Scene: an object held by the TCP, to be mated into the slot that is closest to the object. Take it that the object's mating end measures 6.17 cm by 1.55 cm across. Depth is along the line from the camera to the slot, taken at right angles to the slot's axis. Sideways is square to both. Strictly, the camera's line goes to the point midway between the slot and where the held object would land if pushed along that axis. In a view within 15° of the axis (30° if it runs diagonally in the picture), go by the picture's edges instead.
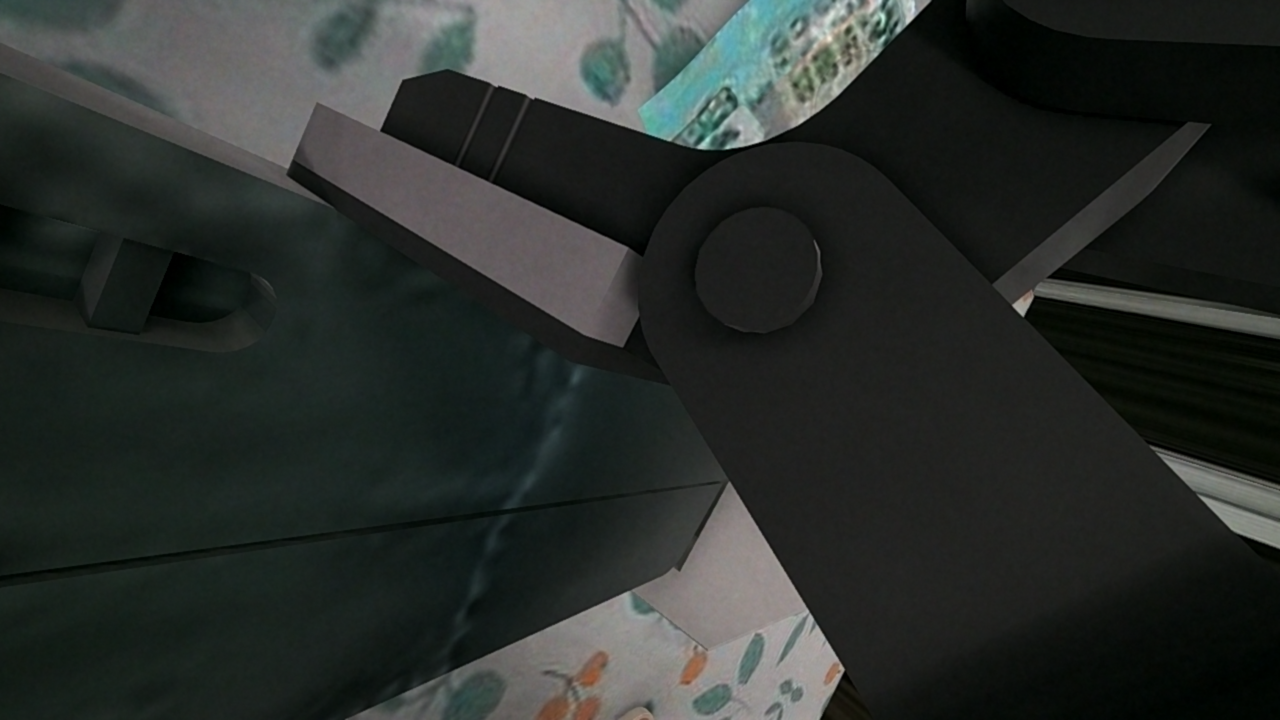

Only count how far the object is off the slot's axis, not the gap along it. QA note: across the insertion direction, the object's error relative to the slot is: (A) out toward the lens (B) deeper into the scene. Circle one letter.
A
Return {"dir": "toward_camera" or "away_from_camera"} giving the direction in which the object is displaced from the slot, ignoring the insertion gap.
{"dir": "toward_camera"}
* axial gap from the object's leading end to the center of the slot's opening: 0.004 m
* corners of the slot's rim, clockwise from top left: [723, 354], [781, 385], [679, 572], [629, 535]
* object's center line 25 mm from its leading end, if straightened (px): [673, 483]
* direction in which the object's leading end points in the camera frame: [0.48, 0.15, 0.87]
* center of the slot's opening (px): [701, 464]
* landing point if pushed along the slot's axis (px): [706, 464]
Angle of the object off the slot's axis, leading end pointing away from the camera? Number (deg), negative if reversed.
0
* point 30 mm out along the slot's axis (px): [665, 484]
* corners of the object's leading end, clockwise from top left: [727, 371], [772, 396], [677, 563], [638, 530]
